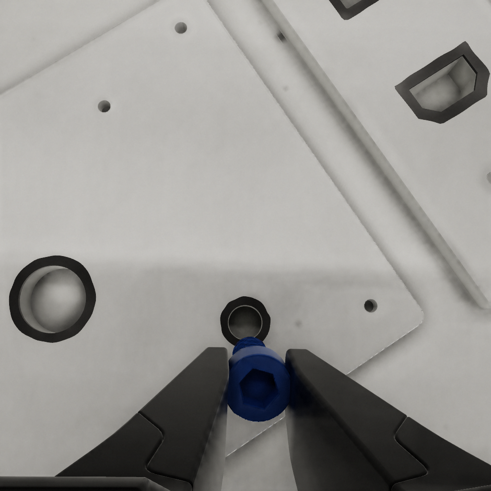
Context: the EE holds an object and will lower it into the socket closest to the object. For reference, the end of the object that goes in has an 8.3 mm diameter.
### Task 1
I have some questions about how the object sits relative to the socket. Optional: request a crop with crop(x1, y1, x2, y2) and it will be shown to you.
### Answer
crop(160, 250, 330, 420)
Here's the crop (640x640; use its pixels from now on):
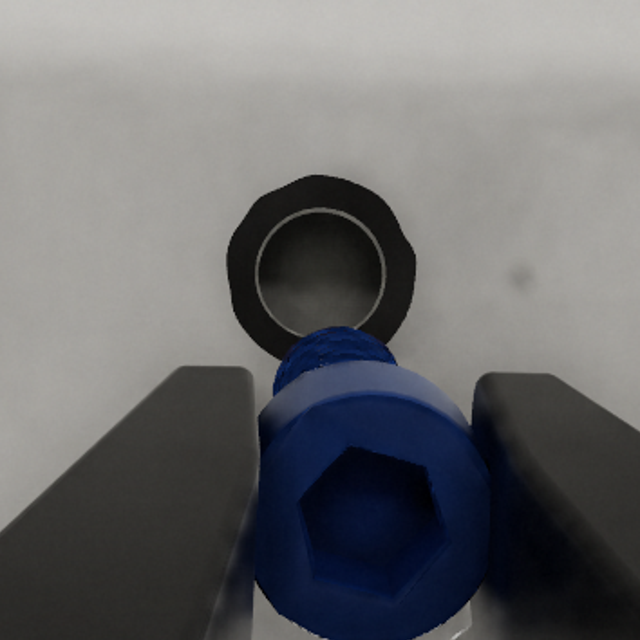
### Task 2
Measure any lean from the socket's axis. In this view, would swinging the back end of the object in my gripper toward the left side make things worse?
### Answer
No
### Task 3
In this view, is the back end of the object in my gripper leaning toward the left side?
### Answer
No
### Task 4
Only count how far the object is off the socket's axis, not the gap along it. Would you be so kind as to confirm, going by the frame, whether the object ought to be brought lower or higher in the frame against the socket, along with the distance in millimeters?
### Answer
Higher, 7 mm
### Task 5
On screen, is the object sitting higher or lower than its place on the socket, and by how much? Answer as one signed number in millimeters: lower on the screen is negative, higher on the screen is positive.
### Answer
-7 mm
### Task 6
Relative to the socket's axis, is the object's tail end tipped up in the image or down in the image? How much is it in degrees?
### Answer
Down, 10°
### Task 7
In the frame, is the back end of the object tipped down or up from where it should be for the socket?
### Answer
down
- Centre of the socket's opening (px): (320, 273)
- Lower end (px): (337, 388)
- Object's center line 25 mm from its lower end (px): (369, 498)
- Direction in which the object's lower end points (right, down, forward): [-0.06, -0.03, 1.00]
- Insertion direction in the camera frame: [0.00, 0.15, 0.99]
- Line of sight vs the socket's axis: 0°
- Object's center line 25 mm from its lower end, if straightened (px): (342, 411)
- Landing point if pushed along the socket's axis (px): (336, 384)
